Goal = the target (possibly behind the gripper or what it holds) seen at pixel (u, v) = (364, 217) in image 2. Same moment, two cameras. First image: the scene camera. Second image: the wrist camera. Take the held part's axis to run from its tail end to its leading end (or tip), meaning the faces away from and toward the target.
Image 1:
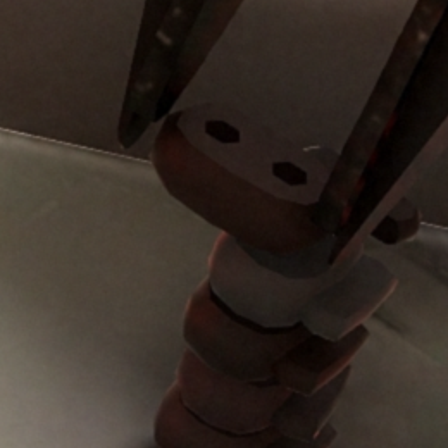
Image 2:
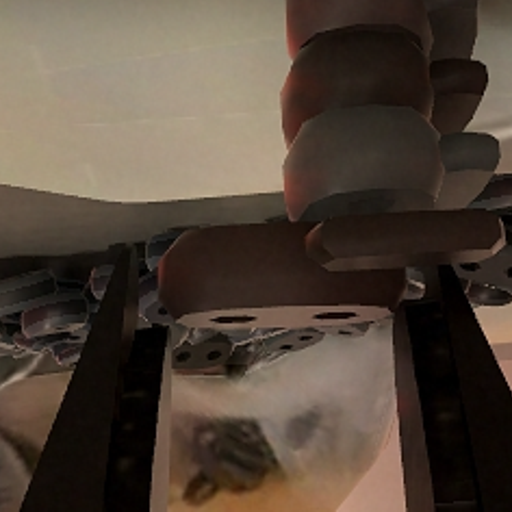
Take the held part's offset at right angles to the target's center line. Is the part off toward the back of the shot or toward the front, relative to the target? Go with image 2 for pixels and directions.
Toward the back
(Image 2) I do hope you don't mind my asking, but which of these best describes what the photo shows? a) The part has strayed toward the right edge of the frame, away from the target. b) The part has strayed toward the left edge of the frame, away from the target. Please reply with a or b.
b
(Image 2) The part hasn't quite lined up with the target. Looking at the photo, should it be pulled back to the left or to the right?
It should be pulled back to the right.
